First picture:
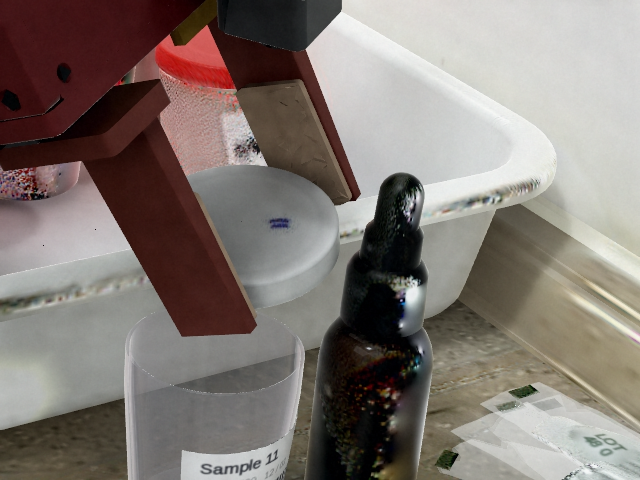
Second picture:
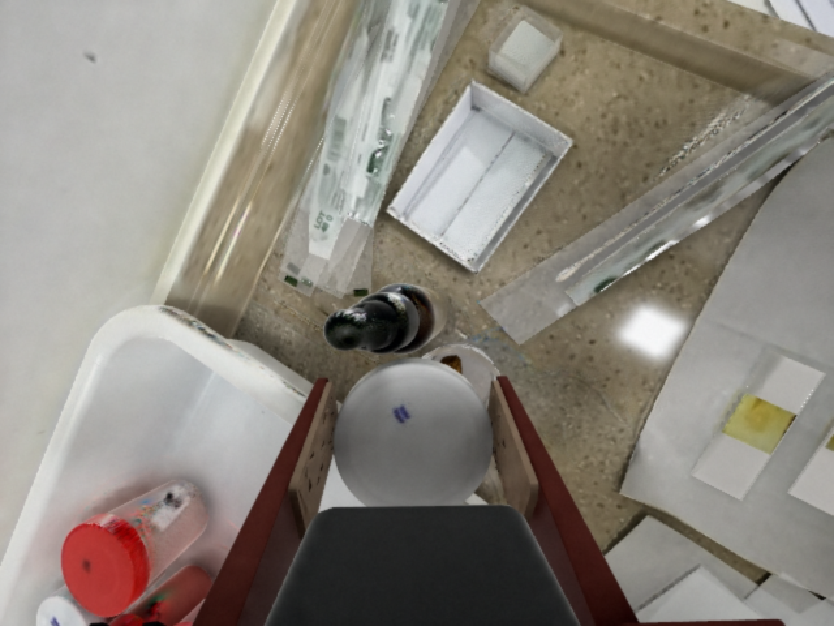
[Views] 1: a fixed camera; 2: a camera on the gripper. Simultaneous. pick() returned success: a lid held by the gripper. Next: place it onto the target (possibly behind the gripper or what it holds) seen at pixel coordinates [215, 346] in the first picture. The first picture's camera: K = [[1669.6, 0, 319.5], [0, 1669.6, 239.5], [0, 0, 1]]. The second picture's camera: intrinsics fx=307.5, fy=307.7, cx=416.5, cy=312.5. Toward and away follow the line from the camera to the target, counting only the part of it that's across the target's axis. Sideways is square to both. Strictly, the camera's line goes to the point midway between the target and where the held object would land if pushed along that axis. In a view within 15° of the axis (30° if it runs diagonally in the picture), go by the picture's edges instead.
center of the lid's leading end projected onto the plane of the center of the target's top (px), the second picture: [426, 406]
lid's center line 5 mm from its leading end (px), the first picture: [241, 232]
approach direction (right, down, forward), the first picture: [-0.10, 0.89, 0.45]
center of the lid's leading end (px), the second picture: [413, 432]
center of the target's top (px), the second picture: [450, 408]
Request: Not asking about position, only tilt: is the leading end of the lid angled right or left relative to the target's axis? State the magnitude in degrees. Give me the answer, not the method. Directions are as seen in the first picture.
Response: 6° right
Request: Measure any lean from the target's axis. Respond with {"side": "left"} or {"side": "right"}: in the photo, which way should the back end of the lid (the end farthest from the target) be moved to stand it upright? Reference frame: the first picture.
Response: {"side": "right"}
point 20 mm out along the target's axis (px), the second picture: [445, 426]
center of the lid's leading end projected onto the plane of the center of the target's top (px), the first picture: [234, 330]
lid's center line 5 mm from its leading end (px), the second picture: [413, 438]
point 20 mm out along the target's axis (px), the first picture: [220, 283]
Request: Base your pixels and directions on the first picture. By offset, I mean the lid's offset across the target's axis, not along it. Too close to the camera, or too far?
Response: Too far.
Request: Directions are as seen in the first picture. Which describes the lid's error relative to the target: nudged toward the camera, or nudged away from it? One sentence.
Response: It's nudged away from the camera.
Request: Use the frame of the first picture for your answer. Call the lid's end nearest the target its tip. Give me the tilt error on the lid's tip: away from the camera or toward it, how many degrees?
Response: Away from the camera, 12°
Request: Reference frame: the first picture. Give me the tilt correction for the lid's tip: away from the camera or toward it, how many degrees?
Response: Toward the camera, 12°
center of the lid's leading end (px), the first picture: [241, 246]
